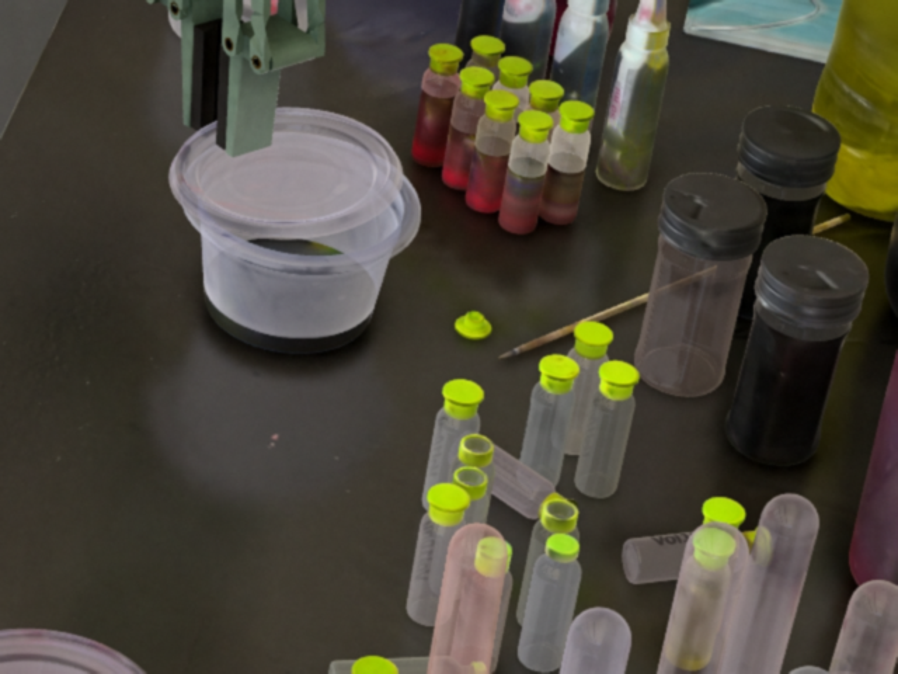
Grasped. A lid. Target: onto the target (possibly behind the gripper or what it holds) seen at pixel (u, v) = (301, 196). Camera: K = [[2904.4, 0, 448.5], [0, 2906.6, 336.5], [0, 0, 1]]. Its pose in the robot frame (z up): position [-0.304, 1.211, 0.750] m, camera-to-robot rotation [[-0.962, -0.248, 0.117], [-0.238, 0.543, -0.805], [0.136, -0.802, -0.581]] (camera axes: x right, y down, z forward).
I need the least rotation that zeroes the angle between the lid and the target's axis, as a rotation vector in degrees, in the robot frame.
[1, -6, 0]
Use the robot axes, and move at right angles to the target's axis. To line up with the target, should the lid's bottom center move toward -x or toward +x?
-x
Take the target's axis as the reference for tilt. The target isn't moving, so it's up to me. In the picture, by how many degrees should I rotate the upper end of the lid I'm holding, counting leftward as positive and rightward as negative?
-7°
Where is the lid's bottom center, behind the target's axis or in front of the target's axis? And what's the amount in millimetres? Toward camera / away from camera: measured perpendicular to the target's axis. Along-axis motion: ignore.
0.8 mm behind
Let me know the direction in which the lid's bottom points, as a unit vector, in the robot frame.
[-0.11, -0.02, -0.99]
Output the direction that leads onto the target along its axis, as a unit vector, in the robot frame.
[0.00, 0.00, -1.00]
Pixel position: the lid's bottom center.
(286, 176)
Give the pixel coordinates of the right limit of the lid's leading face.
(403, 180)
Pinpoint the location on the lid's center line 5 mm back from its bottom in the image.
(286, 166)
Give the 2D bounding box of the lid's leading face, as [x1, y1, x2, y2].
[169, 115, 403, 241]
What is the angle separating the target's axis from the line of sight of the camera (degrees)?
57
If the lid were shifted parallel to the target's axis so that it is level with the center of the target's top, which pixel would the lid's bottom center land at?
(284, 193)
